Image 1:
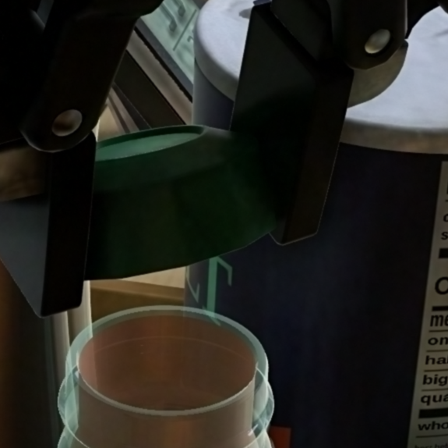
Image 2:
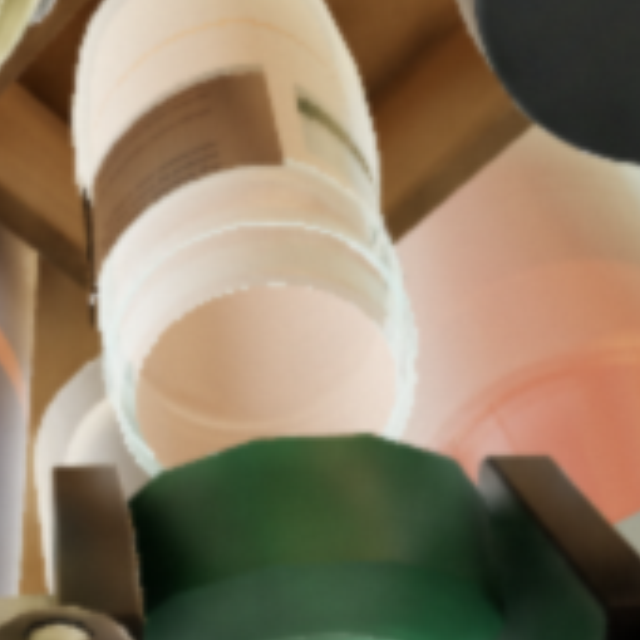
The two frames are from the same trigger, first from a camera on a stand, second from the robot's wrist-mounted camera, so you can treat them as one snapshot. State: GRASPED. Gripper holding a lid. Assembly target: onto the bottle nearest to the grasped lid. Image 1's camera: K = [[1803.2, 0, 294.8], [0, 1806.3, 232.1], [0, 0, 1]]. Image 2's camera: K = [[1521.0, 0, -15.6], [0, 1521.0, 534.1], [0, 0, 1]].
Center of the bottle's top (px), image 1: (167, 357)
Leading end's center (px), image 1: (158, 244)
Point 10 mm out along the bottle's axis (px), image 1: (169, 308)
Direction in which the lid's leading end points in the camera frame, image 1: [0.18, 0.96, 0.22]
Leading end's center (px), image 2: (289, 535)
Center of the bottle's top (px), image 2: (265, 402)
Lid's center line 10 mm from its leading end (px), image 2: (300, 618)
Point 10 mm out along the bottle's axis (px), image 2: (273, 452)
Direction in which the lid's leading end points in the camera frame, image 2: [-0.02, -0.87, 0.49]
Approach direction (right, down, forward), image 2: [0.05, -0.63, 0.77]
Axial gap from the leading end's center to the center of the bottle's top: 21 mm
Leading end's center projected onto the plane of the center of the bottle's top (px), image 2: (270, 422)
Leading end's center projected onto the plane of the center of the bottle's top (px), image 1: (155, 350)

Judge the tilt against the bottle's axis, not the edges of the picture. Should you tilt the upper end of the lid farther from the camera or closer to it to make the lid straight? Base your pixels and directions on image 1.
closer

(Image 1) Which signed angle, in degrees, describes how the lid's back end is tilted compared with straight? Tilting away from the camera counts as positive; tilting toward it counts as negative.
+17°

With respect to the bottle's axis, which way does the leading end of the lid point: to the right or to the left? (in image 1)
Right

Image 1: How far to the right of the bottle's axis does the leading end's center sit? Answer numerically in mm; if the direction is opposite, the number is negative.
-2

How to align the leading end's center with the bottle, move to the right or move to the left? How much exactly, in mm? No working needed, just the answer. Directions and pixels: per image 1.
2 mm right

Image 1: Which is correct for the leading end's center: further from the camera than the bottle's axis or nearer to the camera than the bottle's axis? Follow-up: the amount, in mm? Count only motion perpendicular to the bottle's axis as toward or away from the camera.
2 mm further

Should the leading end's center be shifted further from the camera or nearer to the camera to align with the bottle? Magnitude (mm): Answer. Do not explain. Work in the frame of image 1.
2 mm nearer
